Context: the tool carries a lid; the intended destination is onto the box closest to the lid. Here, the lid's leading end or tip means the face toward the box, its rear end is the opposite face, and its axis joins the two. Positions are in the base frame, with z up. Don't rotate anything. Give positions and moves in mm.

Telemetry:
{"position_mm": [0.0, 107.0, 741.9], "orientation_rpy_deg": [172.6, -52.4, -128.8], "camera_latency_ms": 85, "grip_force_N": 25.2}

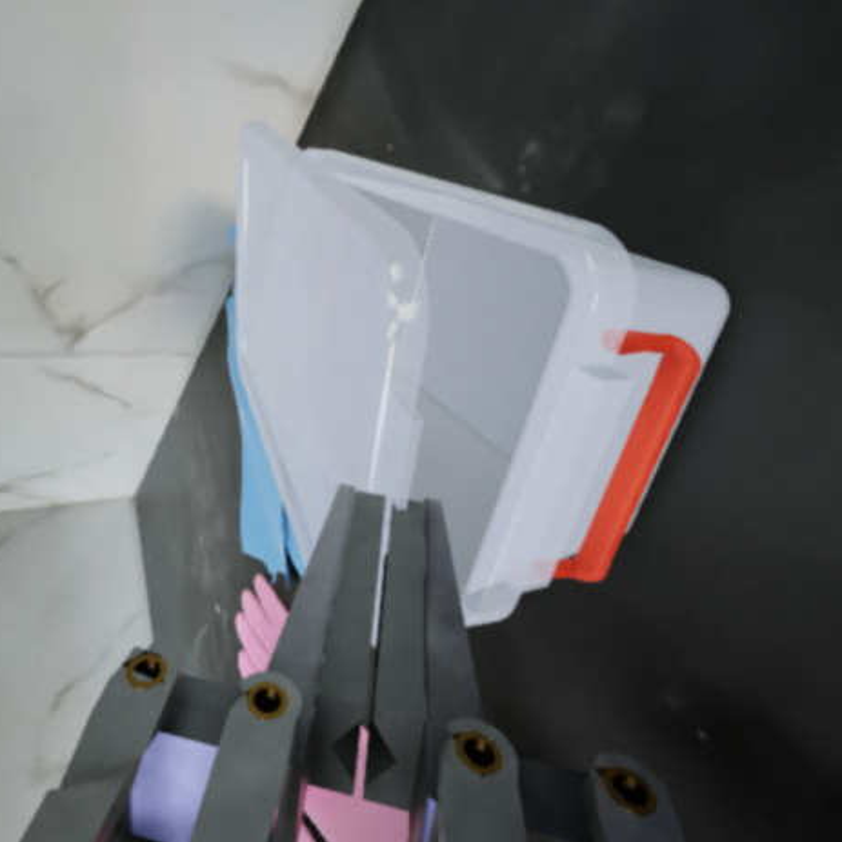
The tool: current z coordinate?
741.9
